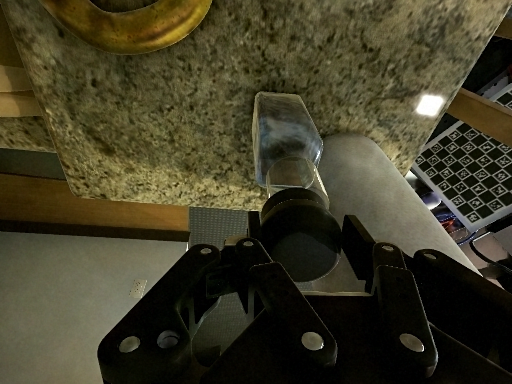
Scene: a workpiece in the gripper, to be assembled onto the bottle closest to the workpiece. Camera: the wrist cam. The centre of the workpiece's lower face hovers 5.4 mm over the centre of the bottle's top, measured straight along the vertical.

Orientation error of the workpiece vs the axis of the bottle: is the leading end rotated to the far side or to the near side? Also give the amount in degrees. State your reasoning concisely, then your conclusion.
If it were straight, the workpiece would be seen about 46° from end-on
It's seen about 35° from end-on
Its rear end leans 46 - 35 = 11° to the near side, so its leading end points to the far side
Final answer: 11 deg to the far side
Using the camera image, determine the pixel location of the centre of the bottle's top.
[299, 210]
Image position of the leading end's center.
[293, 216]
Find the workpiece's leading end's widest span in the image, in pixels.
67
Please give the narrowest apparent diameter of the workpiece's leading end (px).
54
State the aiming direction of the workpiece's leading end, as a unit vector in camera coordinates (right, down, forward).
[-0.01, -0.49, 0.87]
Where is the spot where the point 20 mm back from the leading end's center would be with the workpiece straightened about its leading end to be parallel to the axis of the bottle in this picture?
[298, 237]
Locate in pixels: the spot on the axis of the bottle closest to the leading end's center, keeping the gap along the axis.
[301, 215]
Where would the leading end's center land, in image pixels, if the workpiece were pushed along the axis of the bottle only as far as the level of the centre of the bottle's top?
[292, 211]
